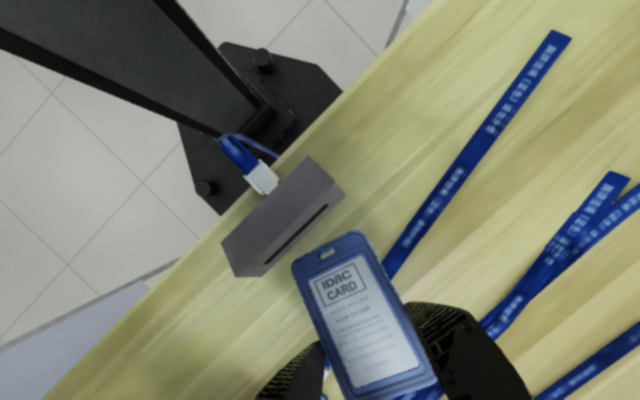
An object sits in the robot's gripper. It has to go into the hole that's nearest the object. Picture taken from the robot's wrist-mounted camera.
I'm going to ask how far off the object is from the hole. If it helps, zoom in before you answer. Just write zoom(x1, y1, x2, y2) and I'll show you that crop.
zoom(240, 90, 550, 400)
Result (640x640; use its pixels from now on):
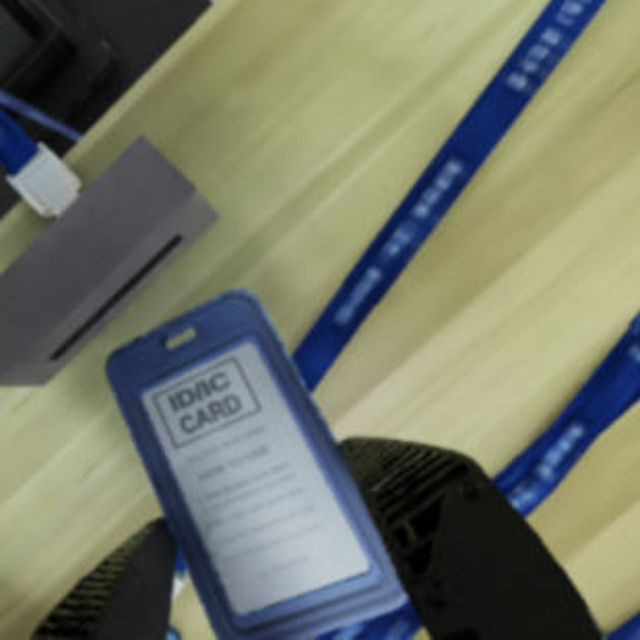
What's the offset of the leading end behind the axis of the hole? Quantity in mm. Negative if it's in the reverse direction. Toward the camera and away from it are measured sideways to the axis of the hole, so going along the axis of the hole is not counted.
14
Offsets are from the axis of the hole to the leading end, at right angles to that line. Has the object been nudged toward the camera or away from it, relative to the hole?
Away from it
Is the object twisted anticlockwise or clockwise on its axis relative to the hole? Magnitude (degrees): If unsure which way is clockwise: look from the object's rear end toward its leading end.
1° anticlockwise
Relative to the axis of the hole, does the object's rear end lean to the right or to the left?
left
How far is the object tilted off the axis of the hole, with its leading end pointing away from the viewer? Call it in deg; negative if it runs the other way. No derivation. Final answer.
-17
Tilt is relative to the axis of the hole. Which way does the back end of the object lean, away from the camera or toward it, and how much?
Away from the camera, 17 degrees.
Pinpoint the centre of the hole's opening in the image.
(115,299)
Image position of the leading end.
(171,320)
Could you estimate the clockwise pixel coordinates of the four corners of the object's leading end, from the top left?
(106,353), (237,285), (239,285), (111,352)
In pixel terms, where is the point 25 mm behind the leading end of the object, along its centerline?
(200,380)
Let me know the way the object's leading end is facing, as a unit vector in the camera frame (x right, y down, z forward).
[-0.44, -0.86, 0.26]
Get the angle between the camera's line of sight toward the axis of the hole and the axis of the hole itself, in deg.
63
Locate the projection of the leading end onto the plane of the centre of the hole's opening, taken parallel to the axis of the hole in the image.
(150,292)
